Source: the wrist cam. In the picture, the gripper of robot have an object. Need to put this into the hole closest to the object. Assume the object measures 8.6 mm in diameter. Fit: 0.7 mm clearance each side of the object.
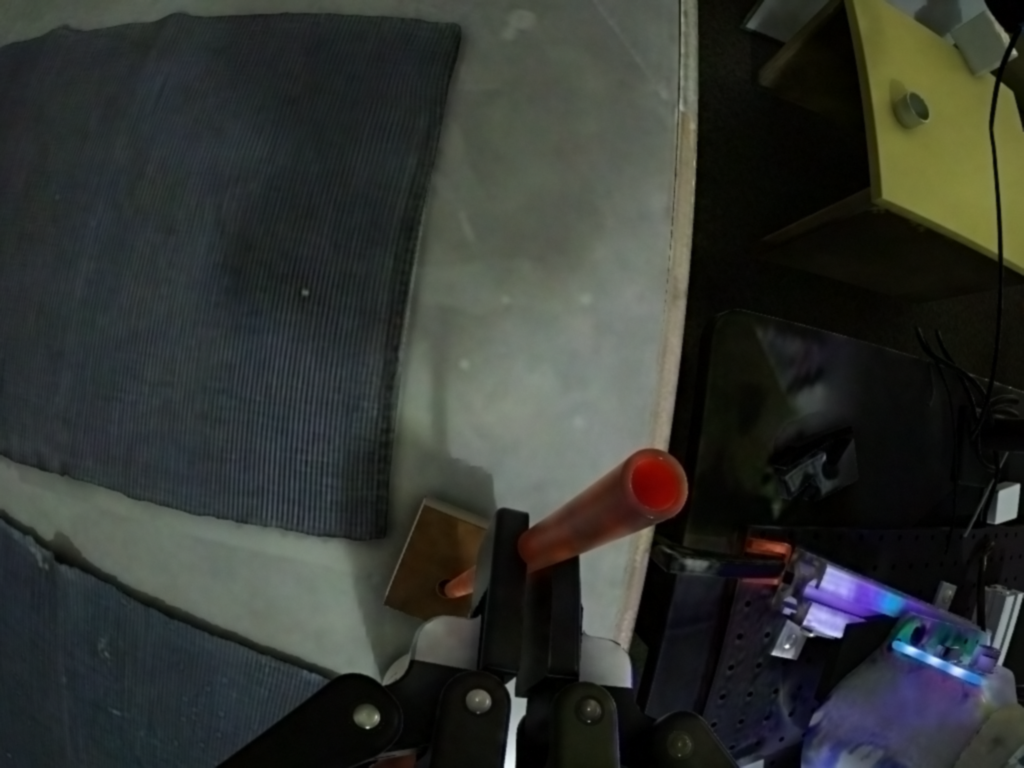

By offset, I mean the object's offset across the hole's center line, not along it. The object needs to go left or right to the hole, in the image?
Left
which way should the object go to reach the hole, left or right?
left
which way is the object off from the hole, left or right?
right
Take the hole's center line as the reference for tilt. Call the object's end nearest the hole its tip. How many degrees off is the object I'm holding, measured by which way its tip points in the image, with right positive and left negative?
-6°
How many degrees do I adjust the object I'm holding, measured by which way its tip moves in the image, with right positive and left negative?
6°
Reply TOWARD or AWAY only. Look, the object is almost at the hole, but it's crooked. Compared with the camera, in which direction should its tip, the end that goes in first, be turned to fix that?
TOWARD
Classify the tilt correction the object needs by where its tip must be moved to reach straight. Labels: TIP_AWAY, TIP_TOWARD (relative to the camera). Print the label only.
TIP_TOWARD
